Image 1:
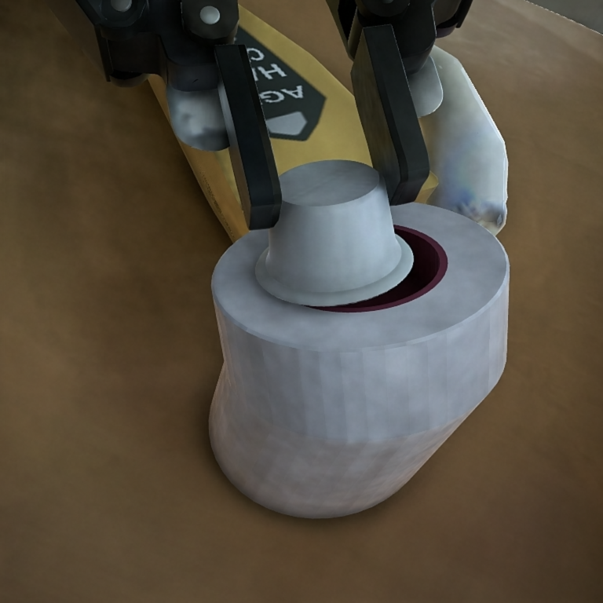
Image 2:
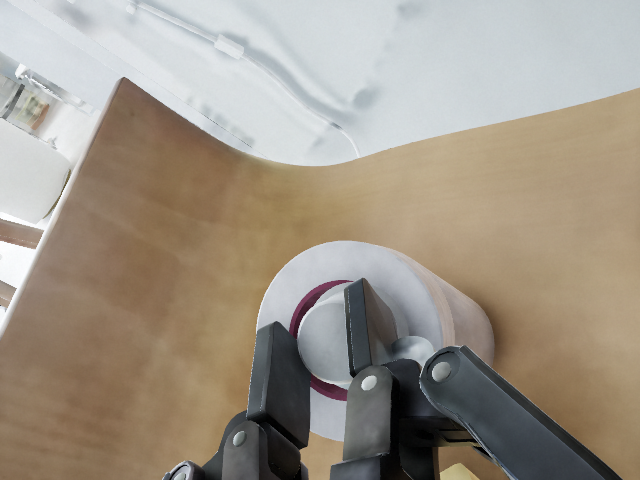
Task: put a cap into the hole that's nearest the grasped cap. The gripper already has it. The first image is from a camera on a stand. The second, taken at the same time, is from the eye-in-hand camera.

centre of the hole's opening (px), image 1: (357, 263)
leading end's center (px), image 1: (333, 264)
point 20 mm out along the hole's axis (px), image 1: (352, 190)
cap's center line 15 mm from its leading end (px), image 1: (328, 209)
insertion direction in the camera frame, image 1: [0.10, 0.84, 0.53]
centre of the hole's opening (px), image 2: (342, 339)
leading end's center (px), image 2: (356, 335)
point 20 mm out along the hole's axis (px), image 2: (321, 345)
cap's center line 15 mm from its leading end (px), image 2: (342, 339)
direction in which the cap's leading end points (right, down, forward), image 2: [0.38, 0.08, 0.92]
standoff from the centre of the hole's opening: 0.1 cm
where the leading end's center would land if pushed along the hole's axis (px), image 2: (356, 335)
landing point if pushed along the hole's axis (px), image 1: (334, 266)

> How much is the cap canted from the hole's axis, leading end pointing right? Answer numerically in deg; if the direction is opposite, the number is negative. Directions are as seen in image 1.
1

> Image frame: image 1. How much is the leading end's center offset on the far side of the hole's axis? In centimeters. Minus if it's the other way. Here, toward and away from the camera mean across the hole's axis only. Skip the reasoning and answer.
-0.1

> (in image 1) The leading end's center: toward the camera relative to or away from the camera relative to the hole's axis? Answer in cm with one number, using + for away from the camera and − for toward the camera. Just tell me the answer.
-0.1

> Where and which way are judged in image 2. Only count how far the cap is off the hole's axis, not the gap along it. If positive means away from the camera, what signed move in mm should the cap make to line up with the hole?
+6 mm

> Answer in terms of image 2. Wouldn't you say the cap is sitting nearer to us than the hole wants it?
Yes
